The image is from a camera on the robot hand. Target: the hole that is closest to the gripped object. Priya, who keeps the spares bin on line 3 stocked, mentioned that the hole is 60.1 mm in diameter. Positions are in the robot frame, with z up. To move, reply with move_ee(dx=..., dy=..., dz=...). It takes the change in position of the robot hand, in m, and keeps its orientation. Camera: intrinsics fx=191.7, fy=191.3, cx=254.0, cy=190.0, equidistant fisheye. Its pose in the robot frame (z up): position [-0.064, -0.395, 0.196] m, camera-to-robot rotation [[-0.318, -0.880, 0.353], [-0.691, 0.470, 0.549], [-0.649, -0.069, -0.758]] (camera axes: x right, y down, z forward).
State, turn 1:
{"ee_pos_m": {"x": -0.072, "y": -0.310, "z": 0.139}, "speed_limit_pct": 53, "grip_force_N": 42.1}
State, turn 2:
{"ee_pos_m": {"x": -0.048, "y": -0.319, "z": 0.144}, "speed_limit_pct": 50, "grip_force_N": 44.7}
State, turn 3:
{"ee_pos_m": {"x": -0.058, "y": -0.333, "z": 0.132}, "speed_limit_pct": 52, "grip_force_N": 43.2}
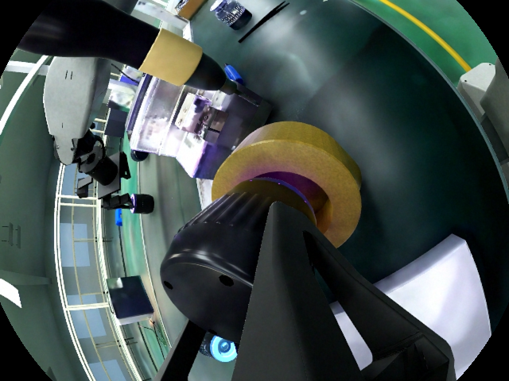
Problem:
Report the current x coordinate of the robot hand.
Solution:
-0.058
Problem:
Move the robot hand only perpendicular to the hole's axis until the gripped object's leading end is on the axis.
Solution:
move_ee(dx=-0.003, dy=-0.007, dz=-0.003)
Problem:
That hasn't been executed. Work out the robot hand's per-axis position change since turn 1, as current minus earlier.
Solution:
{"x": 0.014, "y": -0.023, "z": -0.007}
